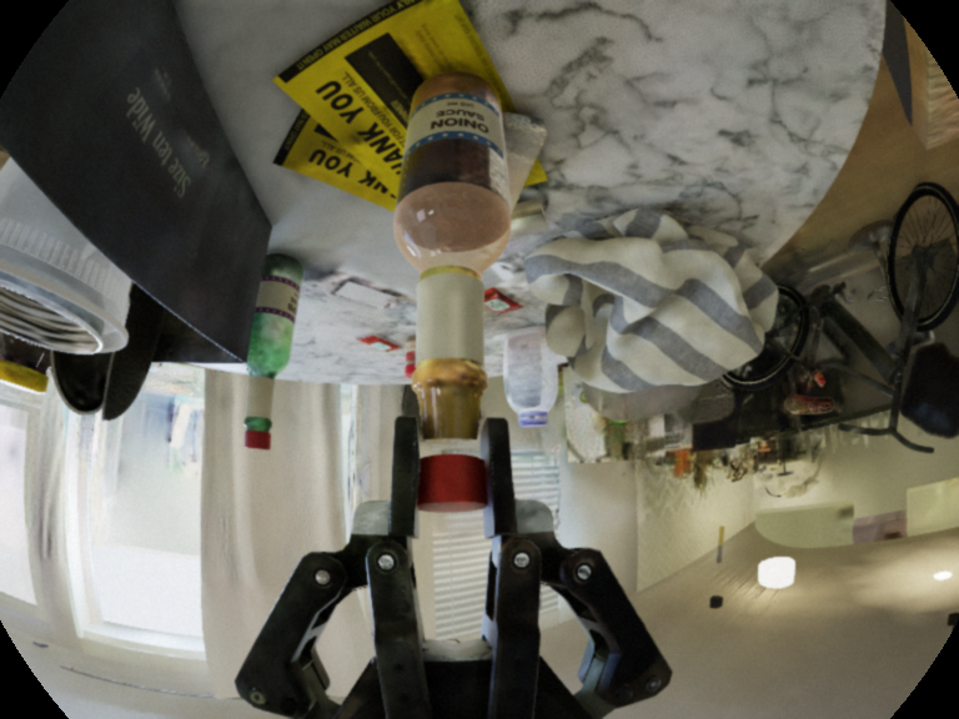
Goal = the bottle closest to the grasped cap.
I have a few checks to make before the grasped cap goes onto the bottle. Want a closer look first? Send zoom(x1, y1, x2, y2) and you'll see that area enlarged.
zoom(380, 410, 510, 540)
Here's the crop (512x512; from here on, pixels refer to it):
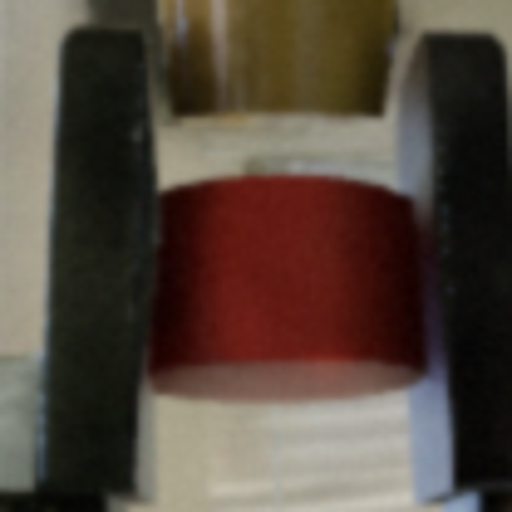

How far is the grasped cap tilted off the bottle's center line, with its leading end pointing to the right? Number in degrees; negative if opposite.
0

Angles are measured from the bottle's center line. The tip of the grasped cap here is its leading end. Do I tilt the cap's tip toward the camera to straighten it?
Yes.

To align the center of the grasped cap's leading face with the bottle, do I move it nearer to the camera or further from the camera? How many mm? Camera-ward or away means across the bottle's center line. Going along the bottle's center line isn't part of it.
Can't tell exactly from this view: probably between 14.0 mm nearer and 10.0 mm further. A closer look or another angle would help.

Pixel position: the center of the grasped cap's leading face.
[276, 214]

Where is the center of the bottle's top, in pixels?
[278, 122]

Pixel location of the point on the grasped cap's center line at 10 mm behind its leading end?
[278, 329]

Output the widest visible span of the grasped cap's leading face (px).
280 px

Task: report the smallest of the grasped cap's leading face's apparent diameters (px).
76 px

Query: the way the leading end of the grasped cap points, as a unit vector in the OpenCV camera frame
[-0.05, -0.85, 0.52]

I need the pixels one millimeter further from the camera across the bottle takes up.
0.8

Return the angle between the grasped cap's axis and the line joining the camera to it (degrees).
74 degrees

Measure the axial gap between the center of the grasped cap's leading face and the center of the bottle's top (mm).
8.0 mm

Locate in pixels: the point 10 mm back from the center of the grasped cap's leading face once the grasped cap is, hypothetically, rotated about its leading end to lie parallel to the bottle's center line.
[278, 331]

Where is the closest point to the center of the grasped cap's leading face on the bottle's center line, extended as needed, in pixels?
[279, 214]
